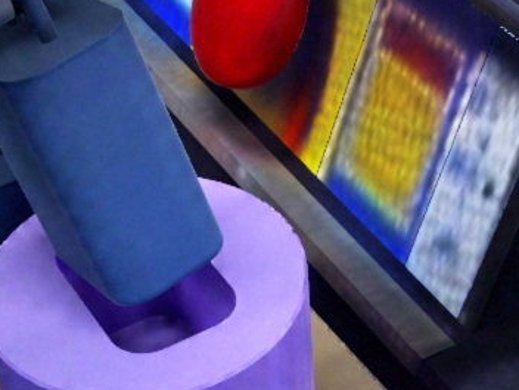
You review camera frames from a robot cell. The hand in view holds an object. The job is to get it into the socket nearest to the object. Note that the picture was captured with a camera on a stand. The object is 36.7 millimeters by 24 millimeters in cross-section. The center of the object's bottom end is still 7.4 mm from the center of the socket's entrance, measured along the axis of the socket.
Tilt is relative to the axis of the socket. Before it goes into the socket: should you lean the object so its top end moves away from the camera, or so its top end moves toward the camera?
toward
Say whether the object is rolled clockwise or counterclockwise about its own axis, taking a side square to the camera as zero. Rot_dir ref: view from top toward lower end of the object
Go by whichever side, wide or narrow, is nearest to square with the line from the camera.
Counterclockwise
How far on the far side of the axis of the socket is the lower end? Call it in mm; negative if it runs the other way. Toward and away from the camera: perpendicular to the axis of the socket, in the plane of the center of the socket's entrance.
-0.3
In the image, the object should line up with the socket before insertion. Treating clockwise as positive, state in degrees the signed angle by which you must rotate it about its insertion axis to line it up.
+4°
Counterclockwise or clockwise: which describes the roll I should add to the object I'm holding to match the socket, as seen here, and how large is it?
Clockwise, 4°.
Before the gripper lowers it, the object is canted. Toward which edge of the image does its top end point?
Left
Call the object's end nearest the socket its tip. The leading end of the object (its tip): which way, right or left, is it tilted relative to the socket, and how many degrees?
Right, 15°
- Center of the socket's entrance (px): (144, 277)
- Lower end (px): (140, 249)
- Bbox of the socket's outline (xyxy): [55, 209, 236, 353]
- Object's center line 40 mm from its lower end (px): (51, 68)
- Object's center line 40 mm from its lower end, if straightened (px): (112, 75)
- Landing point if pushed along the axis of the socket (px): (145, 278)
